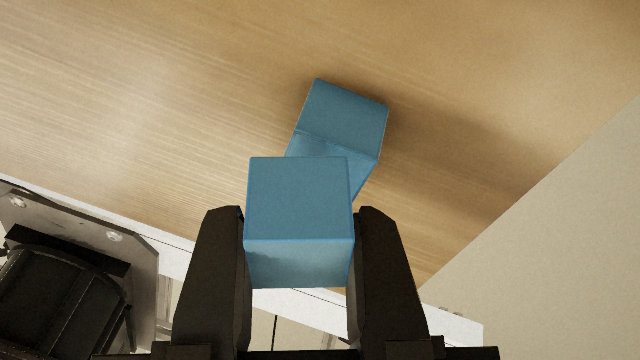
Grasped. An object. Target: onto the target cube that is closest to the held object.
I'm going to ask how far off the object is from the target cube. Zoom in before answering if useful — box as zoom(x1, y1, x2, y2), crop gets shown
zoom(150, 10, 430, 290)
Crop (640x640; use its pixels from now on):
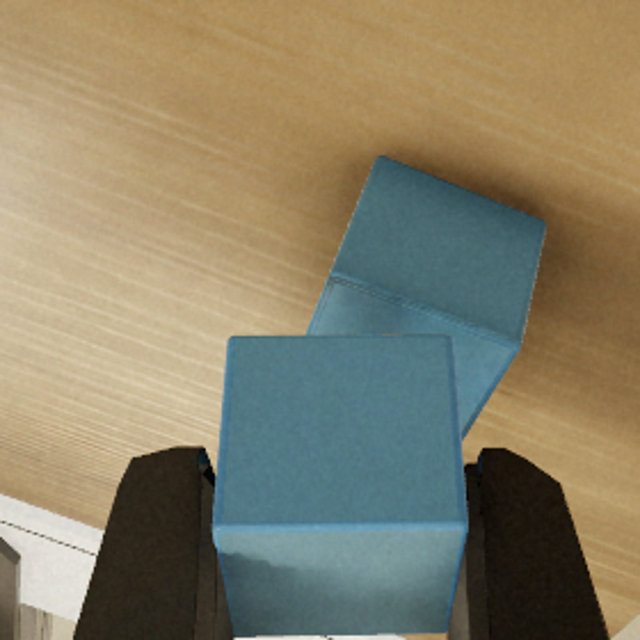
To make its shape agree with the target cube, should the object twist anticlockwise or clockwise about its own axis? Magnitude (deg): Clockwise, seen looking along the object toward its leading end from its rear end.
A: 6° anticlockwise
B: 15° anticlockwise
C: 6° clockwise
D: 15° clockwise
D
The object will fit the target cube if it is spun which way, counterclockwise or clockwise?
clockwise
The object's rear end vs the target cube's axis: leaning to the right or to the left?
Right
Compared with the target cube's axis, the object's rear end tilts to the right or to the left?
Right
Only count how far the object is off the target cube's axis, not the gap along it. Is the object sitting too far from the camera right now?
No
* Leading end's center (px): (340, 399)
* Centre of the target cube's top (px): (394, 373)
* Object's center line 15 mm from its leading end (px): (341, 492)
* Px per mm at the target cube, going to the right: 6.6
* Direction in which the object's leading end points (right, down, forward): [-0.03, -0.79, 0.62]
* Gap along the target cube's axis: 14 mm
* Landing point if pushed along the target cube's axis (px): (365, 326)
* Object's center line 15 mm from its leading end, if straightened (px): (311, 487)
